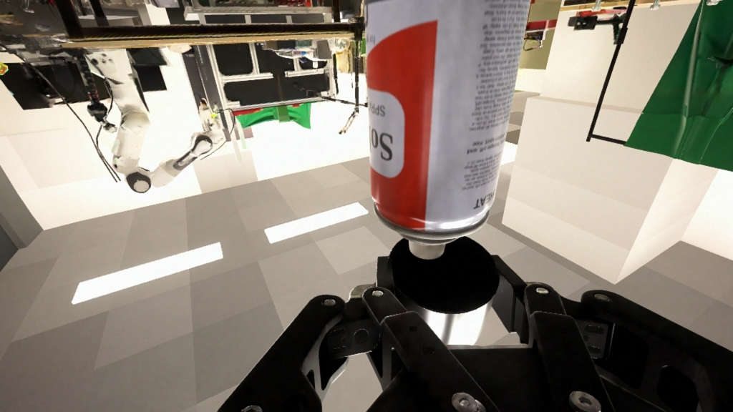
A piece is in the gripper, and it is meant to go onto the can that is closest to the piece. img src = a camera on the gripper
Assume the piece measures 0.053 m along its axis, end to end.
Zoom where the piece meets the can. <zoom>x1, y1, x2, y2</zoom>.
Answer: <zoom>350, 210, 500, 360</zoom>
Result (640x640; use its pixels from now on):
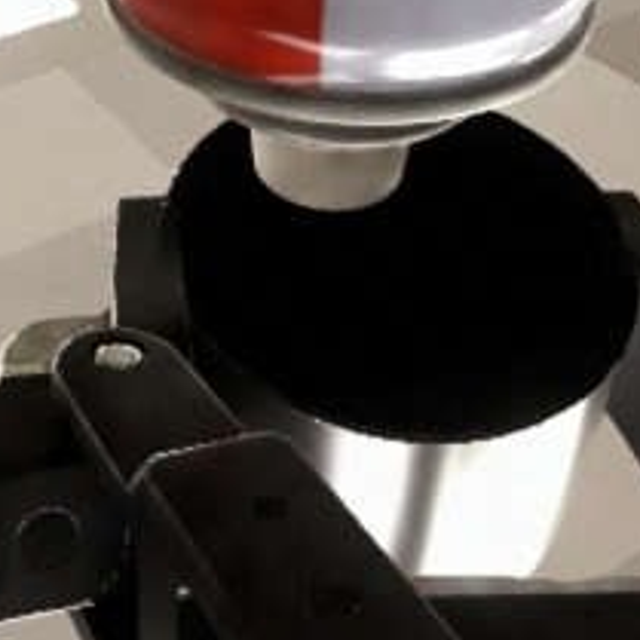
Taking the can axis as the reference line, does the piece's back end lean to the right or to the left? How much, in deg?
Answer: Left, 2°
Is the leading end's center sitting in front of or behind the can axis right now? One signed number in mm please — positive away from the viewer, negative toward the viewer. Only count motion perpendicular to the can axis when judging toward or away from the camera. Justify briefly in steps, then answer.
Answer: Leading end at (392, 235), can at (327, 168)
Gap along the axis ≈ 6.2 mm
Pushed straight on, it lands at (396, 191)
Its miss has a component of 15.4 px toward the viewer
Scale that way ≈ 5.36 px/mm
Offset = 15.4 / 5.36 = 2.9 mm
=> -2.9
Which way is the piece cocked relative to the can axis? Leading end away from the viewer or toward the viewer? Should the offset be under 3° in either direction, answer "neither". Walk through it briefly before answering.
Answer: Leading end at (392, 235)
50 mm back along its center line: (353, 484)
If it were straight, that would be at (362, 532)
The difference has a component of 43.6 px away from the viewer
At about 6.09 px/mm, that's 43.6 / 6.09 = 7.2 mm
Its back end leans asin(7.2 / 50) = 8° that way, so its leading end points toward the viewer
=> Toward
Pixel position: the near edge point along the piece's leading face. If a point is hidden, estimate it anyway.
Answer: (379, 435)
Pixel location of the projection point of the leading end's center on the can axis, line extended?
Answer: (324, 211)
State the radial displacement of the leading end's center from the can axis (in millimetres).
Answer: 8.3 mm
